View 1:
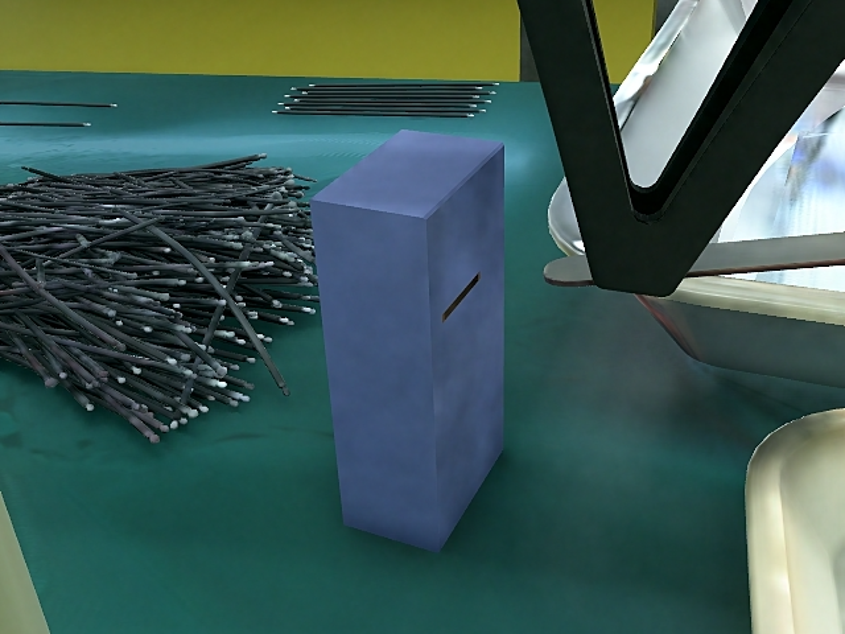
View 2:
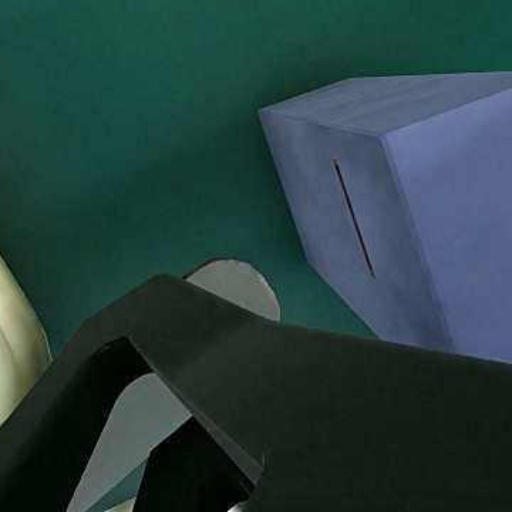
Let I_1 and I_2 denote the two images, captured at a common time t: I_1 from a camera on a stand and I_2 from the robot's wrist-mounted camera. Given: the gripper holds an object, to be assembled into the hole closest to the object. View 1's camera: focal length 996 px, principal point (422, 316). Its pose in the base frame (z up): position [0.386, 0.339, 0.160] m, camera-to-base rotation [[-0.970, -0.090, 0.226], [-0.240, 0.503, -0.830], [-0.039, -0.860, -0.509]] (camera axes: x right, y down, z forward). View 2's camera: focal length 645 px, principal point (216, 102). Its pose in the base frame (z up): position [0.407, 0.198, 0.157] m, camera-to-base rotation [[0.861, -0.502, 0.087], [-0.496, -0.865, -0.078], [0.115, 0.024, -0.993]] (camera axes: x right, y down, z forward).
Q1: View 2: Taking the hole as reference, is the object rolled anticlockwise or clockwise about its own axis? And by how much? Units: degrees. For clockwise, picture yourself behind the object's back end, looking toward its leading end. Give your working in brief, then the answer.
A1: Across its leading end, its midline runs from (244, 251) to (286, 311)
Matched to the hole, that would run from (242, 250) to (289, 313)
So it's rolled about 9° clockwise
Answer: 9 deg clockwise
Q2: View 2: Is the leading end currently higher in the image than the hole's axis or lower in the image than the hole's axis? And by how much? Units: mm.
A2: 4.1 mm lower
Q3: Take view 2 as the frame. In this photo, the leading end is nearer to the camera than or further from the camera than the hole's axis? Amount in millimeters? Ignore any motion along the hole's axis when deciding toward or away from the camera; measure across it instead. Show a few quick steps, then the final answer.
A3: View 2: leading end at (266, 282), hole at (354, 218)
View 1: leading end at (543, 273), hole at (461, 296)
Let g be the gap along the axis, d the offset away from view 2's camera, and s the offset downward in view 2
s ≈ 4.1 mm
In view 2 it looks 15.0 mm out along the axis: 0.97 g + 0.23 d = 15.0
In view 1 it looks -7.6 mm across the axis (down is positive): 0.64 d - 0.77 s = -7.6
Solving: g = 17.1 mm, d = -6.9 mm
Answer: 6.9 mm nearer
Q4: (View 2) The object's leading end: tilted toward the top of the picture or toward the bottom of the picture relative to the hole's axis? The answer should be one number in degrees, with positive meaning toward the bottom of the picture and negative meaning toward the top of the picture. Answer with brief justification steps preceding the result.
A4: Leading end at (266, 282)
20 mm back along its center line: (154, 376)
If it were straight, that would be at (133, 332)
The difference has a component of 47.9 px toward the bottom of the picture
At about 7.57 px/mm, that's 47.9 / 7.57 = 6.3 mm
Its back end leans asin(6.3 / 20) = 18° that way, so its leading end points toward the top of the picture
Answer: -18
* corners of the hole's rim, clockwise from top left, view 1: (478, 273), (478, 280), (444, 320), (444, 312)
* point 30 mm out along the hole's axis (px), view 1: (602, 323)
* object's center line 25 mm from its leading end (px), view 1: (672, 262)
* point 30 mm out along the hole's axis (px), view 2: (174, 285)
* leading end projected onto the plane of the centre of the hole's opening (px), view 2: (375, 240)
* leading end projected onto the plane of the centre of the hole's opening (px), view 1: (464, 259)
